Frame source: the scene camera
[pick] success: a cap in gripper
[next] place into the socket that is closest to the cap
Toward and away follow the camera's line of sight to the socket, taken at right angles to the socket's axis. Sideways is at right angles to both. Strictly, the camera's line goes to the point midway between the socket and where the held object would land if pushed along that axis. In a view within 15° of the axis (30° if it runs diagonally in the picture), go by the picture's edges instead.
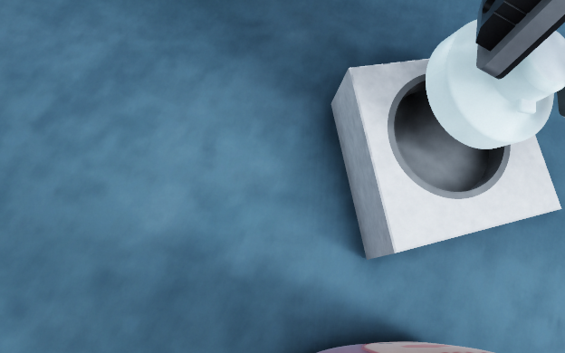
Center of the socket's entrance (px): (451, 132)
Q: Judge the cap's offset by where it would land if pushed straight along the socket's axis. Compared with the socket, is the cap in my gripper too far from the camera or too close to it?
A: It's too far from the camera.
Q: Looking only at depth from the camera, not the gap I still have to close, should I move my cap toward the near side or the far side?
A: Toward the near side.
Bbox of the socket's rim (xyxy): [394, 78, 504, 191]
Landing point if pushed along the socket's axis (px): (459, 105)
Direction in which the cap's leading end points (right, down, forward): [-0.39, 0.23, 0.89]
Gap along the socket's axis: 1.48 cm
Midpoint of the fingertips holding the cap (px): (544, 63)
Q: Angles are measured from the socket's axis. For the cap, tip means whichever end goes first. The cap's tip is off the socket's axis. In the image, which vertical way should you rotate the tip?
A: Down
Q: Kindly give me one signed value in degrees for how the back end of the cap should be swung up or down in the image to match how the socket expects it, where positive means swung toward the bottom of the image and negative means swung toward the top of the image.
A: -9°
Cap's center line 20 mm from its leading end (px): (515, 72)
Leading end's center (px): (477, 89)
